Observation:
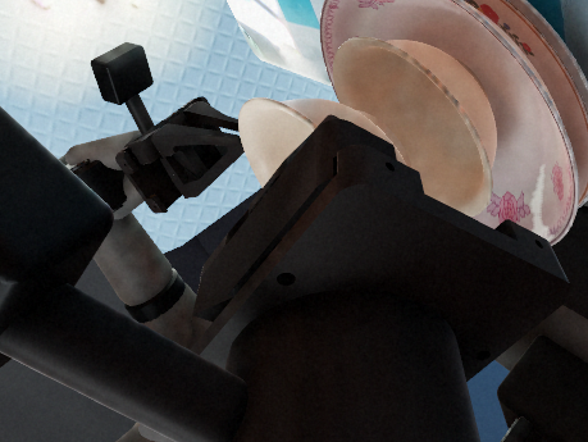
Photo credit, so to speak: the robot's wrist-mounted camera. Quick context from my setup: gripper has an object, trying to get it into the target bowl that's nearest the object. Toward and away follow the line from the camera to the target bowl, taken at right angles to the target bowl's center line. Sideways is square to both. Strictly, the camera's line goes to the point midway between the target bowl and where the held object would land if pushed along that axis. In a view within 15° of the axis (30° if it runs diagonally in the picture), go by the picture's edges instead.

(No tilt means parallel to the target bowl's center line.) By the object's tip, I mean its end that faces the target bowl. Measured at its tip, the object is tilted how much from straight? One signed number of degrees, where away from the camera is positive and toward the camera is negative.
+5°

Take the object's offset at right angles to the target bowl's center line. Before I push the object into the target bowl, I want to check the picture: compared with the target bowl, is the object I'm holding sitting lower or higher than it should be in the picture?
higher

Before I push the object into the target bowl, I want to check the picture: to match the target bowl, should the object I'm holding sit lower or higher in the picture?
lower

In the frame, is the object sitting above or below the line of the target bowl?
Above
